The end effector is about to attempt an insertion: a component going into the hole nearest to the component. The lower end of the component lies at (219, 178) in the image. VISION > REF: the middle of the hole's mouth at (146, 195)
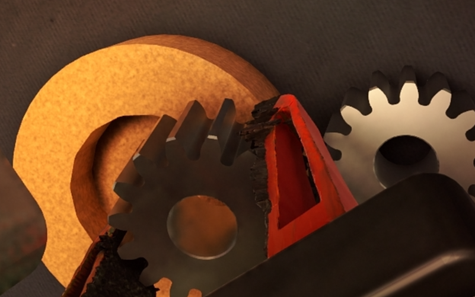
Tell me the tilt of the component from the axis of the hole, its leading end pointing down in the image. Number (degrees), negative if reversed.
-6.0

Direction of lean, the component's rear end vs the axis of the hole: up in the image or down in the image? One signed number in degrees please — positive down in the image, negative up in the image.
6.0

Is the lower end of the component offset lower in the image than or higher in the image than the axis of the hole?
Higher

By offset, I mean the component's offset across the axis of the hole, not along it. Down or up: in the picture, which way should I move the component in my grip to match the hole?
down

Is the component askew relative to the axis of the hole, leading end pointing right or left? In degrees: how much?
Left, 5.8°

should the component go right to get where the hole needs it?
no

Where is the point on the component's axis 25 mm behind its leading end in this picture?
(202, 227)

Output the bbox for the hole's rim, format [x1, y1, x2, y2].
[70, 115, 227, 272]

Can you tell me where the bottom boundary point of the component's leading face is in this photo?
(220, 252)

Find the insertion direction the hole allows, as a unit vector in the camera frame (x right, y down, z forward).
[0.27, -0.24, 0.93]

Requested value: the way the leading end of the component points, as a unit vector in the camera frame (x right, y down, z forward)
[0.17, -0.35, 0.92]

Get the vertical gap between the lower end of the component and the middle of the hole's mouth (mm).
14.7 mm

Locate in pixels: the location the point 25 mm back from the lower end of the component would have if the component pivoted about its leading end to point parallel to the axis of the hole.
(191, 214)

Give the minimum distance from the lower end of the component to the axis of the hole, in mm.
27.8 mm
